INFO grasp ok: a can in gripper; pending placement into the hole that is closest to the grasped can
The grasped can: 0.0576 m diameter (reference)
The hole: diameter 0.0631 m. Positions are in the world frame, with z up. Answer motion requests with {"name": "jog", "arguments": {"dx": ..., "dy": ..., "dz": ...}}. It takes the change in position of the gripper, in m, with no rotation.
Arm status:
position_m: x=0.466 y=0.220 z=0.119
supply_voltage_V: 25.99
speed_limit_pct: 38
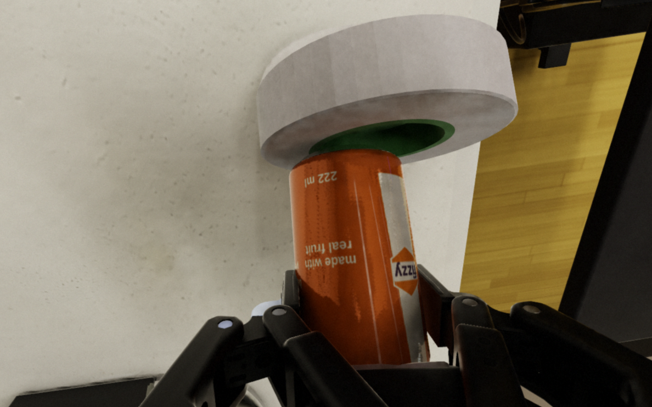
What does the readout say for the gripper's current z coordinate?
0.119 m
